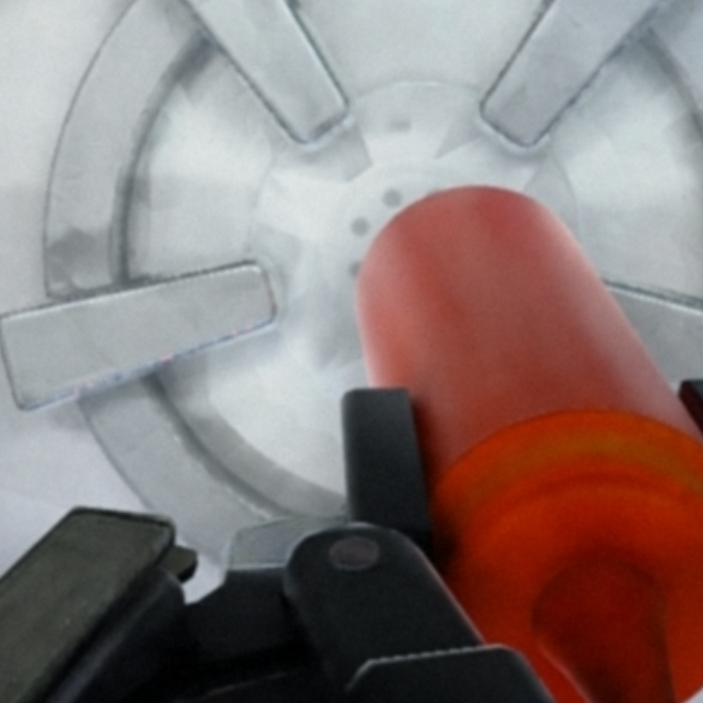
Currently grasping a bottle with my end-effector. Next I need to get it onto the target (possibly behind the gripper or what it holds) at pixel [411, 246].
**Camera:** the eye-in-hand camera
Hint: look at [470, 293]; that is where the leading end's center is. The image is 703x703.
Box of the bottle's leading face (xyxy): [355, 182, 586, 399]
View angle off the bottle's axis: 20°
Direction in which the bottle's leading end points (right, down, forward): [0.05, -0.28, 0.96]
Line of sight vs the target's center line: 2°
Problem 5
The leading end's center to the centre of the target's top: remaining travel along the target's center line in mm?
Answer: Hard to tell from nearly end-on: about 2 to 27 mm. A look from the side would settle it.
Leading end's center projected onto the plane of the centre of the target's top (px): [469, 288]
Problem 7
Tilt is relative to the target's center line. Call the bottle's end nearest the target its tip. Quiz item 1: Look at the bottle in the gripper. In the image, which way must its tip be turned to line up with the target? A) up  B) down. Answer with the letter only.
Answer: B
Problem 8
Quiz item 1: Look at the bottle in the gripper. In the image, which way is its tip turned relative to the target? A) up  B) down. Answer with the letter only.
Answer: A
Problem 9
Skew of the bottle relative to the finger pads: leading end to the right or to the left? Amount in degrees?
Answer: 0°
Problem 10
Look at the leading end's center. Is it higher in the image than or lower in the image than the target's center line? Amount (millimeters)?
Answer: 7.0 mm lower
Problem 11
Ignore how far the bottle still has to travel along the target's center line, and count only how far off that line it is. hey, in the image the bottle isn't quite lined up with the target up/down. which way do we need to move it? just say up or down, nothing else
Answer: up
